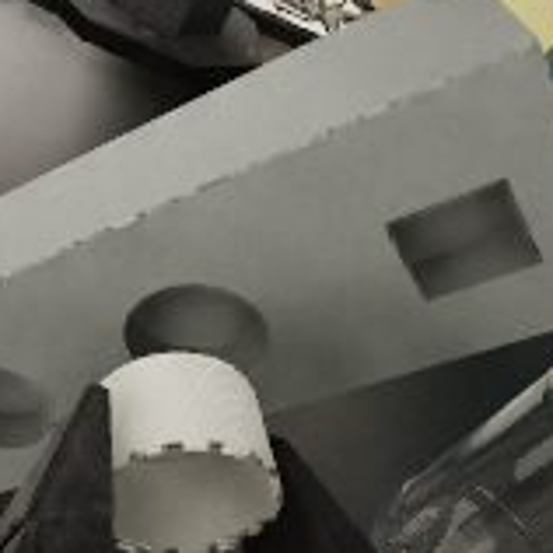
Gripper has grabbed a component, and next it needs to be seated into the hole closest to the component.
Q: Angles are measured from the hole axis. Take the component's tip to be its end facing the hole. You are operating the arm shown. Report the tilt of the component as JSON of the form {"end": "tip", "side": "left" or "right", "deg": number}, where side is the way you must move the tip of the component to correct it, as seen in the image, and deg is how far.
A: {"end": "tip", "side": "right", "deg": 9}

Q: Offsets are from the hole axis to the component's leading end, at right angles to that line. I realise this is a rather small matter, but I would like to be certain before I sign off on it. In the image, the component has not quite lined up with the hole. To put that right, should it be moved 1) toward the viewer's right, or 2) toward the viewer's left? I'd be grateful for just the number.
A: 1

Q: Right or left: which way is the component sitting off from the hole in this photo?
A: left

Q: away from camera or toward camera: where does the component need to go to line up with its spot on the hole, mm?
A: away from camera, 10.1 mm
